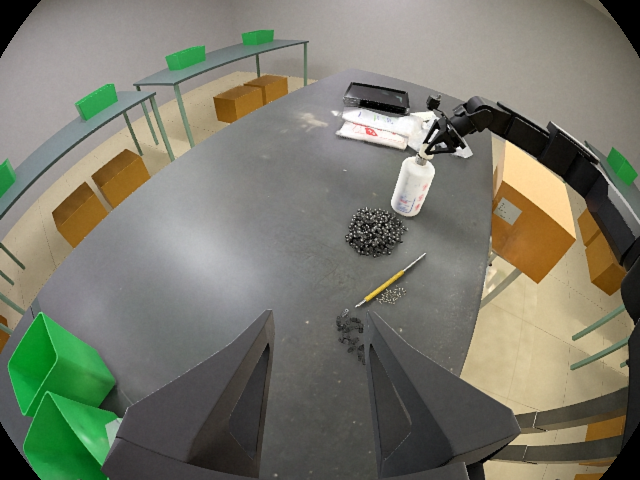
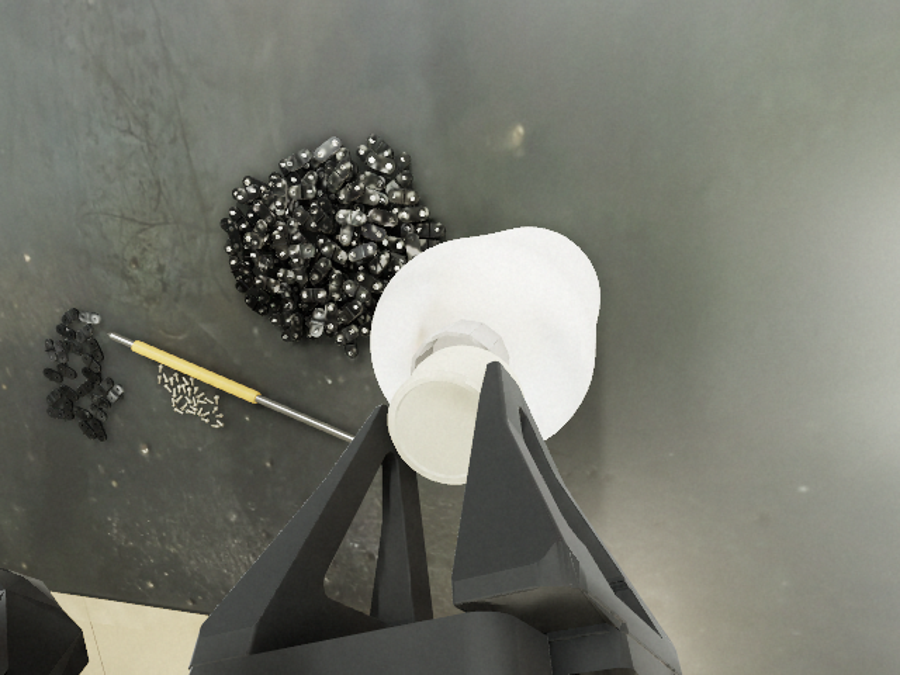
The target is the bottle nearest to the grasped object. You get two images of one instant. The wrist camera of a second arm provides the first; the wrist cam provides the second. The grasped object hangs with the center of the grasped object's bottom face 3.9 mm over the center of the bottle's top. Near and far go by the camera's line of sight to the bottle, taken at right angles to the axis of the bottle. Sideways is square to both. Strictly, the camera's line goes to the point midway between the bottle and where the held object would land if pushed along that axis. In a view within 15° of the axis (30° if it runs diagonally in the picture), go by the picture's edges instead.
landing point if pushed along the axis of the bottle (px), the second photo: [469, 397]
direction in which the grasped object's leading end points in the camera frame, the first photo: [-0.02, 0.59, 0.81]
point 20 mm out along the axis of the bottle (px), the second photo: [436, 395]
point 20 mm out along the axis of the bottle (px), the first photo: [424, 149]
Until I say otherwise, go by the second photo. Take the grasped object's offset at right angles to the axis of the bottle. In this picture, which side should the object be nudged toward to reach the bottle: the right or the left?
It should be nudged toward the left.
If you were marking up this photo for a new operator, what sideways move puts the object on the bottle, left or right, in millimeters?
Left, 6 mm
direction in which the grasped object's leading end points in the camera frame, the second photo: [0.30, -0.23, 0.93]
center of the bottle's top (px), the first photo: [422, 156]
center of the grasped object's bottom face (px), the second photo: [466, 401]
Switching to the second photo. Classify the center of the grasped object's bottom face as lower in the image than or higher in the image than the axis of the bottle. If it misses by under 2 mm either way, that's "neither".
lower
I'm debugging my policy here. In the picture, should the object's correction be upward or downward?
Upward
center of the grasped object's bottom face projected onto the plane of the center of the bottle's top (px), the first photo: [425, 156]
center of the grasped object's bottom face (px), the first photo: [425, 155]
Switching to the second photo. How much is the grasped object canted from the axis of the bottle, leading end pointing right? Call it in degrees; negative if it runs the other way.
1
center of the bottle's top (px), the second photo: [453, 376]
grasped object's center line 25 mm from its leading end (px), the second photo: [444, 430]
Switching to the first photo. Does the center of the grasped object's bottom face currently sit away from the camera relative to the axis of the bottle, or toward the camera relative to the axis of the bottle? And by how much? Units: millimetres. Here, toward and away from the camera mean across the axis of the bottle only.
away, 4 mm
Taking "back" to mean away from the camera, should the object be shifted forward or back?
forward
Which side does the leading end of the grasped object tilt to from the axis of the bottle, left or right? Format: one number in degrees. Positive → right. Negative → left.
-1
